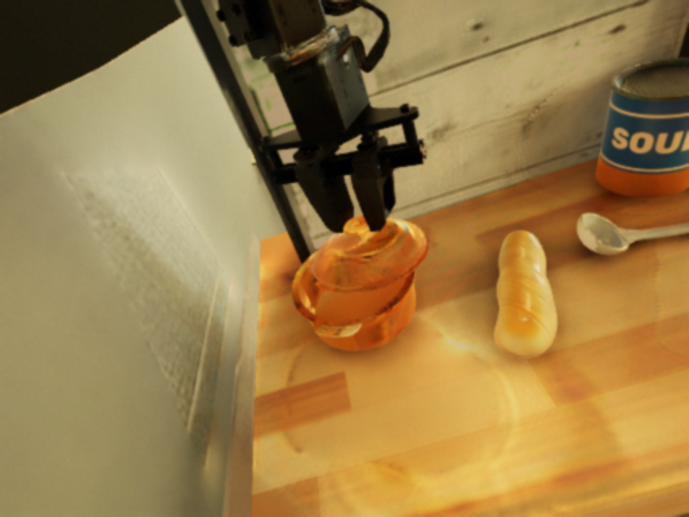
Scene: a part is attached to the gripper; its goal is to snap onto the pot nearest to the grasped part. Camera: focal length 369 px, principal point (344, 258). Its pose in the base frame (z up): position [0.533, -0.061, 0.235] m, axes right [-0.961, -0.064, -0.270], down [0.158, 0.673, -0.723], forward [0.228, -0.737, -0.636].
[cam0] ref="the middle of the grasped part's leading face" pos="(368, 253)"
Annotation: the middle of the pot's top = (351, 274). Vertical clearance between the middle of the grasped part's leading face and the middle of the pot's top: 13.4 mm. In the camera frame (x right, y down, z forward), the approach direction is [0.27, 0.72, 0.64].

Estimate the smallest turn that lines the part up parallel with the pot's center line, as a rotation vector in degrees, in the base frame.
[-8, -2, 0]

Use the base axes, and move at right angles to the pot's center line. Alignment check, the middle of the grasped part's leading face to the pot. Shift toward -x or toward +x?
+x

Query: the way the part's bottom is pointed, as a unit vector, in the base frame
[-0.04, 0.14, -0.99]

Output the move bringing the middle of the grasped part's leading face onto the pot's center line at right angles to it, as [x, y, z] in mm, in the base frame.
[15.0, 4.2, 0.0]

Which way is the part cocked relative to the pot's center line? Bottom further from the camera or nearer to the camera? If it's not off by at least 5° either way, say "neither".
Nearer

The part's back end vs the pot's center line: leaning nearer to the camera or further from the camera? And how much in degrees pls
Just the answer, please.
9° further

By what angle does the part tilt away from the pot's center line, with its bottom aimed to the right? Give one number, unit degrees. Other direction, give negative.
0

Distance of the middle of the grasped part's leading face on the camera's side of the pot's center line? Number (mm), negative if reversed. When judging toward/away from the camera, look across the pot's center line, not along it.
0
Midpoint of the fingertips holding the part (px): (362, 223)
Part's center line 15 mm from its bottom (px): (362, 235)
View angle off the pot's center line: 48°
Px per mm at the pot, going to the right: 1.4
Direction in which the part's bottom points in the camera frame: [0.30, 0.81, 0.51]
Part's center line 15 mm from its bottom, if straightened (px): (362, 236)
